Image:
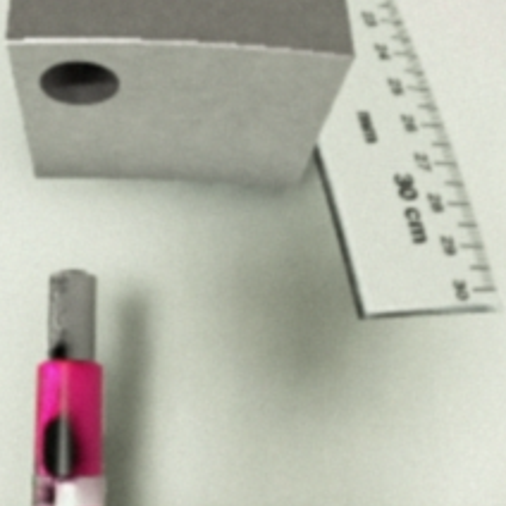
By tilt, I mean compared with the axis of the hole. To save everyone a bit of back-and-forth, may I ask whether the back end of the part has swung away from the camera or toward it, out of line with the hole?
Away

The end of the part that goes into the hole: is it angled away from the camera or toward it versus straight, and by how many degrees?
Toward the camera, 8°

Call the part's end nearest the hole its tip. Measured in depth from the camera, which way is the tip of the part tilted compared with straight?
Toward the camera

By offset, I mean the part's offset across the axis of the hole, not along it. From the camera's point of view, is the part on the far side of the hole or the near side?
The near side

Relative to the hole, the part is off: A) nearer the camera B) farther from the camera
A
